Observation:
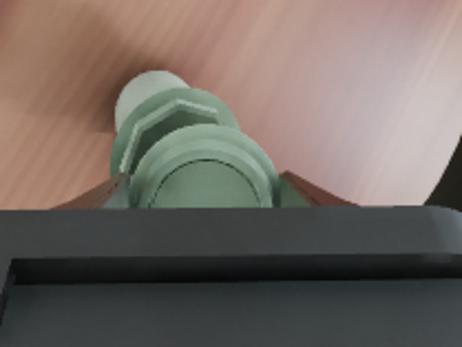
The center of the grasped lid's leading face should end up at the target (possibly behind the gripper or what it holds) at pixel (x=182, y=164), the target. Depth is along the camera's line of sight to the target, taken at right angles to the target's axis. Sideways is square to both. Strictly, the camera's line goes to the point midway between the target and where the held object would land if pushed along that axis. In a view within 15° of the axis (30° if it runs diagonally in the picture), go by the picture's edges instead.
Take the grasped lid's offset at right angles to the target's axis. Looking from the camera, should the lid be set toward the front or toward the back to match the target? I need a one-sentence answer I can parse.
It should be set toward the front.

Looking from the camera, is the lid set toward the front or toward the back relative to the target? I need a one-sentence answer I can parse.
It is set toward the back.

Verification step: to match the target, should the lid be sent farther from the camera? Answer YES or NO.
NO

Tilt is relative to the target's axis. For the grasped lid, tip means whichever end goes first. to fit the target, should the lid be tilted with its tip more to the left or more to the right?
left

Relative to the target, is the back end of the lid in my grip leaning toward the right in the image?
No

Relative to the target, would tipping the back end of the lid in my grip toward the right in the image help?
Yes

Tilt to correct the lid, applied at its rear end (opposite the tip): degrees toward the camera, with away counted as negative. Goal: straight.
-7.4°

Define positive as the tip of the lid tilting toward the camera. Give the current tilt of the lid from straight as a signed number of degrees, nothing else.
-7.4
